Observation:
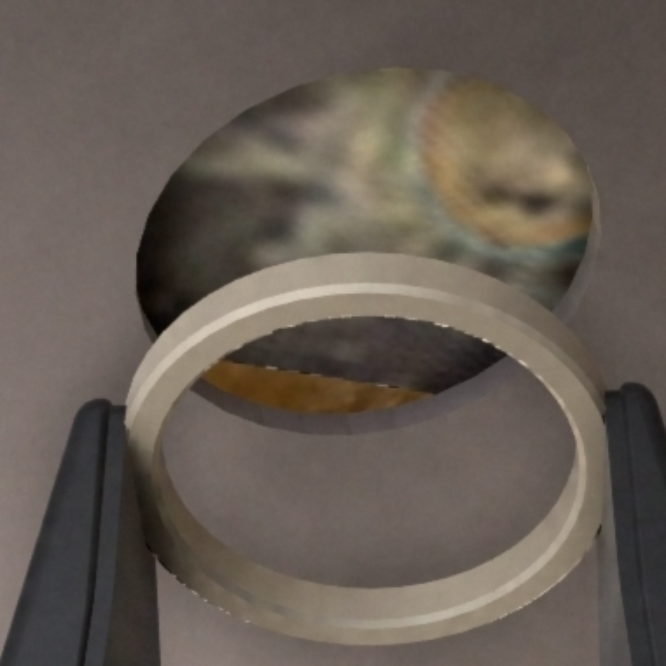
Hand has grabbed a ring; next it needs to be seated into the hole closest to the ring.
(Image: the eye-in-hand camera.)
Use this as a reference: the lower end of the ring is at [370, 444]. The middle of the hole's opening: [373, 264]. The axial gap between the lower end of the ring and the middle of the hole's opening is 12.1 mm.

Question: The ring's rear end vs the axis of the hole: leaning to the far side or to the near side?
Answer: Near side

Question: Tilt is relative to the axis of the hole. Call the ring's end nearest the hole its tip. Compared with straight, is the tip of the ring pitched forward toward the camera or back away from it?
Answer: The tip is pitched back away from the camera.

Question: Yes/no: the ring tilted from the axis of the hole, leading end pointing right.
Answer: Yes

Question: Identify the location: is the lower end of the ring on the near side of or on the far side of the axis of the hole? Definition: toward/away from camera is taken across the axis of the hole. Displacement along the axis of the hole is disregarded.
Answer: Far side

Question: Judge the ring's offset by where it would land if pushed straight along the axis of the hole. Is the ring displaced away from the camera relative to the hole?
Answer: Yes

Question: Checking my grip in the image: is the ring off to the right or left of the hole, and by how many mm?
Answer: Left, 3.2 mm

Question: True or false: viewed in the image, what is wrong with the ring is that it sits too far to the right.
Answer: False
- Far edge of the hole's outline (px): [415, 425]
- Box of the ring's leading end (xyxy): [122, 251, 614, 610]
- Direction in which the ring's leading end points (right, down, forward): [-0.05, -0.68, 0.74]
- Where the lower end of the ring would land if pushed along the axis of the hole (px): [337, 317]
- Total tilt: 11 deg
